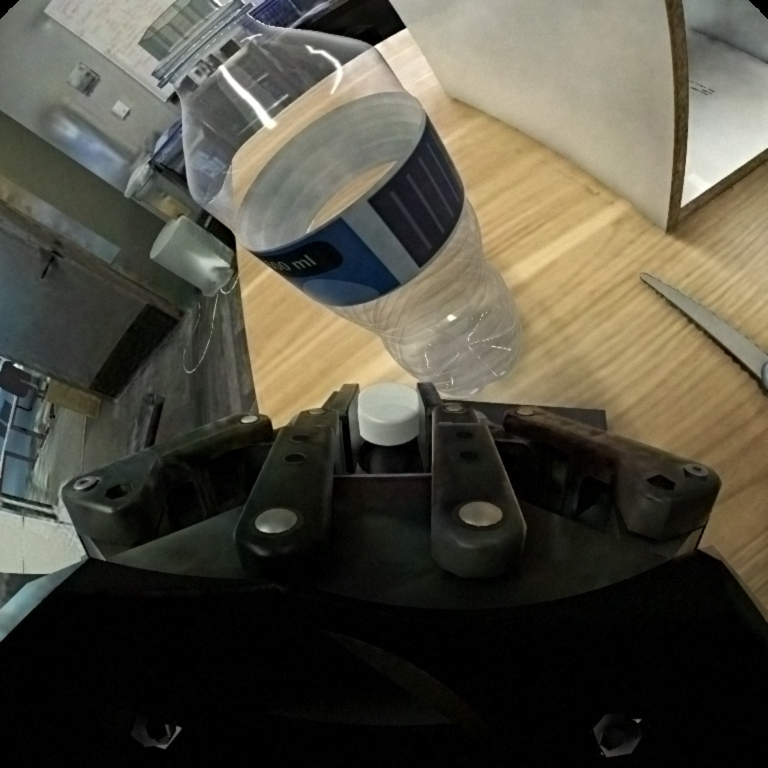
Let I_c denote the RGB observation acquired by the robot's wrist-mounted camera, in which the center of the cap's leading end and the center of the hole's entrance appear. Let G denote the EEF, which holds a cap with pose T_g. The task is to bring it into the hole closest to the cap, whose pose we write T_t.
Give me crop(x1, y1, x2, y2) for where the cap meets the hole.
crop(320, 360, 480, 520)
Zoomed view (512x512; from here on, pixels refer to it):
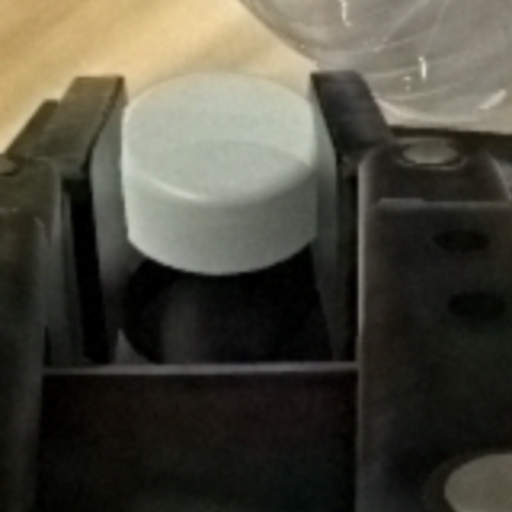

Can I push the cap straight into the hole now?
Not yet. Swing the cap's rear end 10 degrees left, pivoting on its leading end. Shift the cap 3.7 mm left. Then push it straight in.

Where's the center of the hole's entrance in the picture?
[217, 293]

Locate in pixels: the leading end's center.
[222, 202]

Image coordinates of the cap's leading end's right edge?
[324, 186]

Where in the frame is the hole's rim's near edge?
[237, 366]

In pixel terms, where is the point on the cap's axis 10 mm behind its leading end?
[219, 135]

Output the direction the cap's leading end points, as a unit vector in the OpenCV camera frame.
[0.04, 0.83, 0.55]

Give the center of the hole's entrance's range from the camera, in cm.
15.1 cm

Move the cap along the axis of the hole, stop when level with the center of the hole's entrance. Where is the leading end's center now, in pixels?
[245, 286]

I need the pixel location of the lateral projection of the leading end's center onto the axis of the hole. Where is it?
[192, 210]

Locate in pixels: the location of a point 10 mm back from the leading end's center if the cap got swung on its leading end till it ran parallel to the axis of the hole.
[204, 137]
